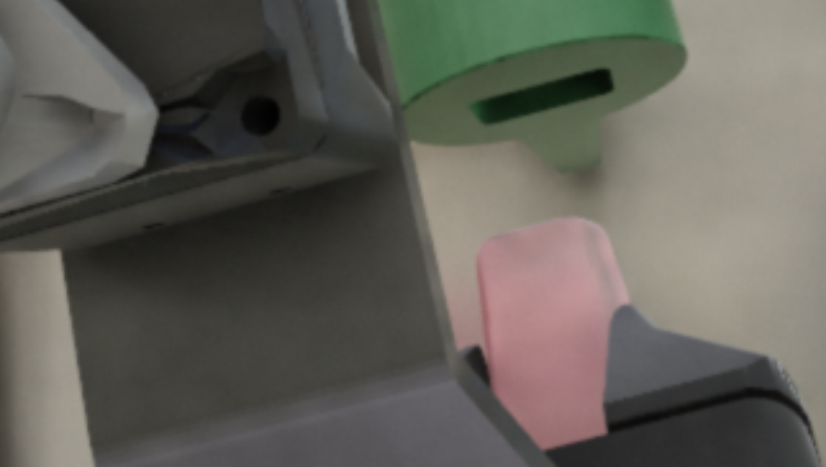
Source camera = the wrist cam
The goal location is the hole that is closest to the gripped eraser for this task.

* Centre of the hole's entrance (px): (543, 97)
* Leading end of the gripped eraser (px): (537, 228)
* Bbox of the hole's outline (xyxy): [465, 65, 615, 126]
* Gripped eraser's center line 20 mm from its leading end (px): (562, 337)
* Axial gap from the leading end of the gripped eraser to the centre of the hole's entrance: 24.2 mm
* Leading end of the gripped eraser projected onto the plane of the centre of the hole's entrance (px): (508, 105)

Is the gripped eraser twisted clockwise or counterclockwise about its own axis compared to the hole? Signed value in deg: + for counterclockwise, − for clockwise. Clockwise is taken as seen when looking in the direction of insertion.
9.2

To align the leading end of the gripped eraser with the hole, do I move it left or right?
Right

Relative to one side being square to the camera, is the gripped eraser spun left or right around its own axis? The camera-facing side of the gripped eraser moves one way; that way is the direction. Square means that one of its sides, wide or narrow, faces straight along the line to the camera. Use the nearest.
Left

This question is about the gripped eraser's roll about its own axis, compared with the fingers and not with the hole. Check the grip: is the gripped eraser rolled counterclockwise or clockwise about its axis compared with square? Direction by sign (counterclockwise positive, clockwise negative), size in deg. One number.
6.3
